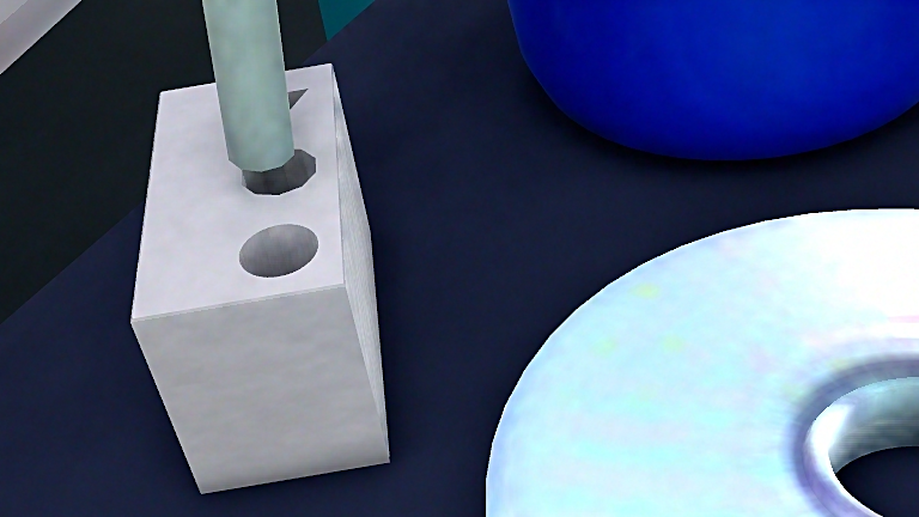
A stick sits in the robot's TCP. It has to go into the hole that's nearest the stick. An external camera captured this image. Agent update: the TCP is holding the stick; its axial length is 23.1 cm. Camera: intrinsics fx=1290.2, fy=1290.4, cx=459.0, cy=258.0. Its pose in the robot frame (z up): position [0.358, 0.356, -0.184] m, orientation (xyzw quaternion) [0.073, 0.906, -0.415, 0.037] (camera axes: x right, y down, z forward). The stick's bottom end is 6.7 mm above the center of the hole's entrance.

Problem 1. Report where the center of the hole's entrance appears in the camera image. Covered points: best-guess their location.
[278, 171]
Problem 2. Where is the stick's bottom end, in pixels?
[261, 151]
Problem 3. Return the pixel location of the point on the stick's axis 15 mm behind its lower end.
[252, 85]
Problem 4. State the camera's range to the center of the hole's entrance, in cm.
25.6 cm
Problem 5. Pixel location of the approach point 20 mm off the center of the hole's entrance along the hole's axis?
[255, 86]
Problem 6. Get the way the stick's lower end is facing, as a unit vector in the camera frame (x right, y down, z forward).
[0.02, 0.76, 0.65]
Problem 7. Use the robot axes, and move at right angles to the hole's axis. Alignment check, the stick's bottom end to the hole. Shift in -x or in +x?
-x
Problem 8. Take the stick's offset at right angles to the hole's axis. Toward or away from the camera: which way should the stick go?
Away from the camera
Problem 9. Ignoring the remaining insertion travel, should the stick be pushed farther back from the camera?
Yes.
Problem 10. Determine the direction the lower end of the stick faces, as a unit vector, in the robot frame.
[0.11, -0.01, -0.99]
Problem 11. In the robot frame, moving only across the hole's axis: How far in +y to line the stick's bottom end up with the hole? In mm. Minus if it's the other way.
-2.0
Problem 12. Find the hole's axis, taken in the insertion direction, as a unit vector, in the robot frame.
[0.00, 0.00, -1.00]
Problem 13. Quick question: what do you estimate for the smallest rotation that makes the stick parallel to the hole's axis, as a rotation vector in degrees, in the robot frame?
[0, 6, 0]
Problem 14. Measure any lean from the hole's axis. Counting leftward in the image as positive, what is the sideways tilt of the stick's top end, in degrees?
-6°
